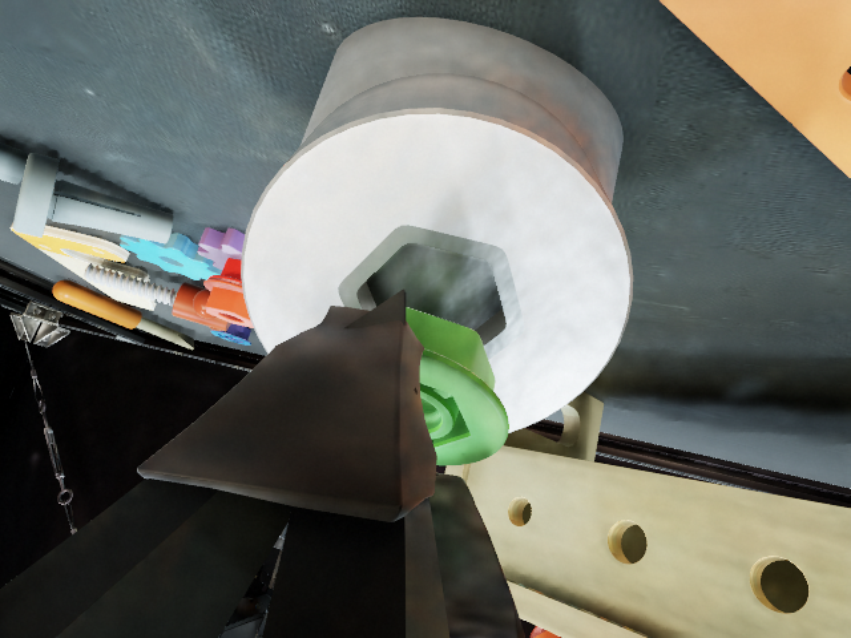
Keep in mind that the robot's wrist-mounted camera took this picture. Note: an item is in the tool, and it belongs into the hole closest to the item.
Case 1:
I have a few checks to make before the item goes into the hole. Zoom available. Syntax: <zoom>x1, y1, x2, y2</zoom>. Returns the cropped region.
<zoom>350, 170, 630, 450</zoom>
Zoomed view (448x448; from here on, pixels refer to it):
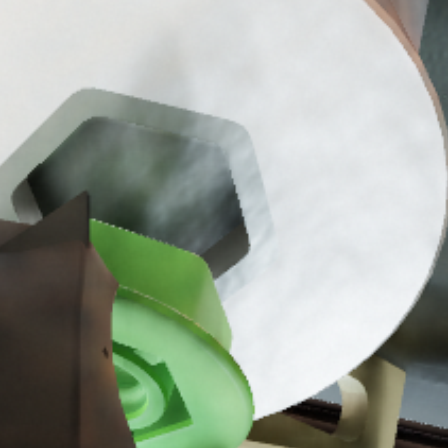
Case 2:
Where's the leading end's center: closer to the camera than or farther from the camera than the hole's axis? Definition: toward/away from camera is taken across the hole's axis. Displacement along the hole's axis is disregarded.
farther
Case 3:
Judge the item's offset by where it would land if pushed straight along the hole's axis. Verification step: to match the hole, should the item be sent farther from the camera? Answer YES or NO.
NO
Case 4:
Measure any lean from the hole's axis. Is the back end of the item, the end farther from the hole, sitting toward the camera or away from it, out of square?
Away from it
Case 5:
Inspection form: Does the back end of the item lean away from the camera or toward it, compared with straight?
The back end leans 15° away from the camera.
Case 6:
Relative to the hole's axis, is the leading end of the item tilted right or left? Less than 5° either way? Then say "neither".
right
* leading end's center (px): (119, 298)
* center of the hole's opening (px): (131, 223)
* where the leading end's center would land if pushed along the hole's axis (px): (123, 267)
